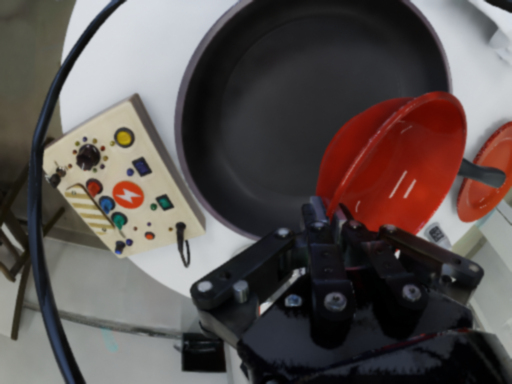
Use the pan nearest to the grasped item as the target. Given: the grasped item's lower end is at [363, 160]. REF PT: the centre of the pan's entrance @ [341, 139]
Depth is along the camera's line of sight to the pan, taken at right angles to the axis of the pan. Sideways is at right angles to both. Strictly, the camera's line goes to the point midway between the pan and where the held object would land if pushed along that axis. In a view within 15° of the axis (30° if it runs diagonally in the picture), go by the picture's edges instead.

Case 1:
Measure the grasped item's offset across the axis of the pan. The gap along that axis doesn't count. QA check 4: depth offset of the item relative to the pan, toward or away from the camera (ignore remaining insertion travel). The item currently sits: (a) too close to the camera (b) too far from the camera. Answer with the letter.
b
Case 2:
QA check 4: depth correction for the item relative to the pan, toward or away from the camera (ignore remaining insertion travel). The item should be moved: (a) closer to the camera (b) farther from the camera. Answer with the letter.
a
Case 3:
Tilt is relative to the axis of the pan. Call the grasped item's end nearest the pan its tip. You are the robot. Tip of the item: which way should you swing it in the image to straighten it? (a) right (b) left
a
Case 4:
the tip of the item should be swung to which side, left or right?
right
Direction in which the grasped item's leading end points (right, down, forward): [-0.37, -0.56, 0.74]
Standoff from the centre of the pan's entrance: 38.2 mm
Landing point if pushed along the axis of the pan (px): [345, 140]
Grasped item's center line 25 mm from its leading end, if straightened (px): [377, 176]
